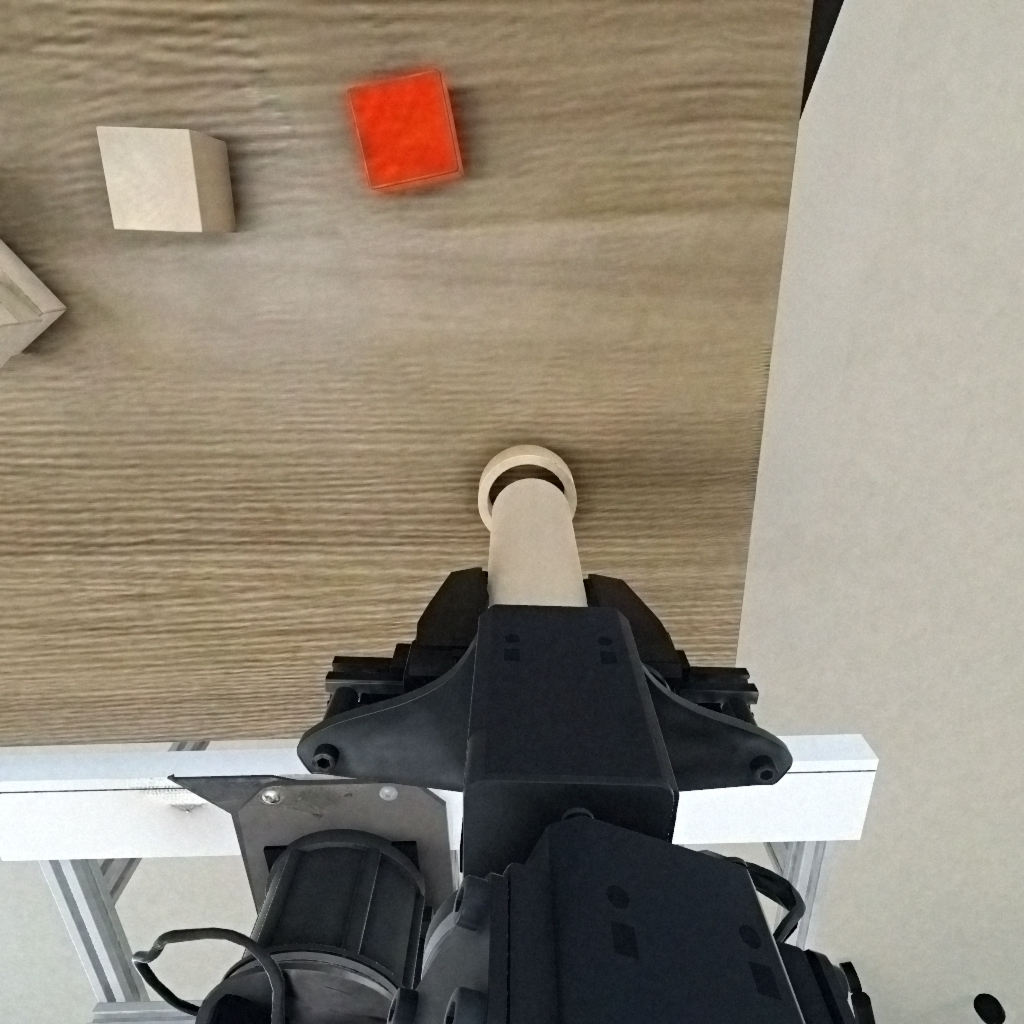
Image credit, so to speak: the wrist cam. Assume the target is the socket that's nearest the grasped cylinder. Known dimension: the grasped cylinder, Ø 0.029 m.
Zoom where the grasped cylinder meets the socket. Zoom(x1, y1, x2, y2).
zoom(360, 350, 660, 650)
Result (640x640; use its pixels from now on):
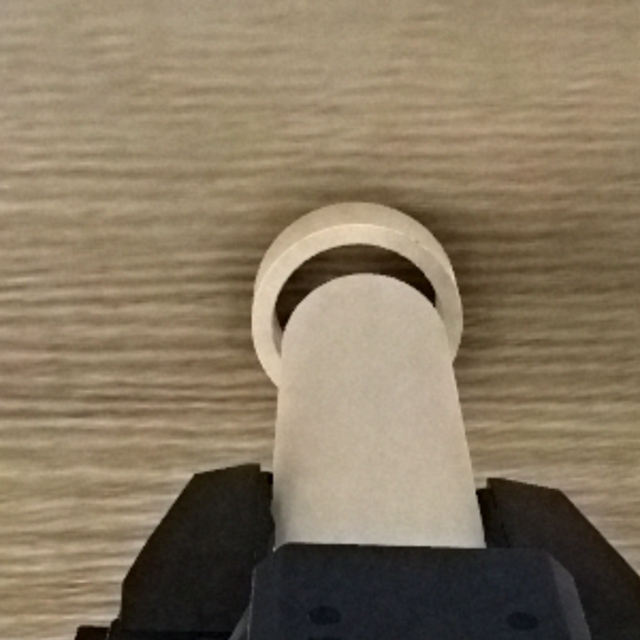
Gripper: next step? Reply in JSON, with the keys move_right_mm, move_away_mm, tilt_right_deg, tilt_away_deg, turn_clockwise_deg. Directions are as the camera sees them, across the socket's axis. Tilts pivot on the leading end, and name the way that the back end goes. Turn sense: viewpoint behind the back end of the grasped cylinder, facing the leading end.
{"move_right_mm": -1.0, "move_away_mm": 5.3, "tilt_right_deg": 1, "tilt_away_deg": -1, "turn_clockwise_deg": 0}
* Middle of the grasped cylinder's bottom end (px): [364, 350]
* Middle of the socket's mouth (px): [357, 325]
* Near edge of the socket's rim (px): [350, 244]
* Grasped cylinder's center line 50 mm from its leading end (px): [372, 492]
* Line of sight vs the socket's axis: 22 degrees
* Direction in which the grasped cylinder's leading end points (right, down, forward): [0.00, -0.40, 0.92]
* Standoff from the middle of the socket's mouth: 25.5 mm
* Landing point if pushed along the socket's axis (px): [360, 299]
